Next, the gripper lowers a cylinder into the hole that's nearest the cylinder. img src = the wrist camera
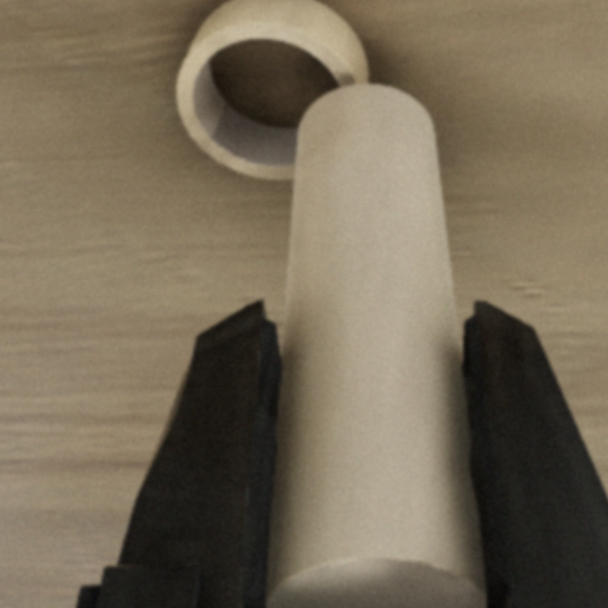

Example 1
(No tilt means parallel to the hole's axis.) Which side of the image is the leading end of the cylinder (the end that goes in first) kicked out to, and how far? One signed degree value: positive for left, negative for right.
7°
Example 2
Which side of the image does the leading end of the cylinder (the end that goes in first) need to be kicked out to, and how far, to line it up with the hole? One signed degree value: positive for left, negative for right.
-7°
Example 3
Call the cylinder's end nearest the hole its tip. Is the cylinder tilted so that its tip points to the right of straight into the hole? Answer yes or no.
no
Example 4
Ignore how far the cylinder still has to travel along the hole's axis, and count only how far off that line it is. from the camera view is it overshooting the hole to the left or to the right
to the right
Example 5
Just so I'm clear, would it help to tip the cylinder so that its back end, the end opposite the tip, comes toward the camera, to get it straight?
Yes
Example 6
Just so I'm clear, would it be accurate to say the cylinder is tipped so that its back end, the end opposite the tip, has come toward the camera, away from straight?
No
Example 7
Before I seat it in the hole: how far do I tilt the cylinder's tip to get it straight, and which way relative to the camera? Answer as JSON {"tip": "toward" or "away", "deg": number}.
{"tip": "away", "deg": 3}
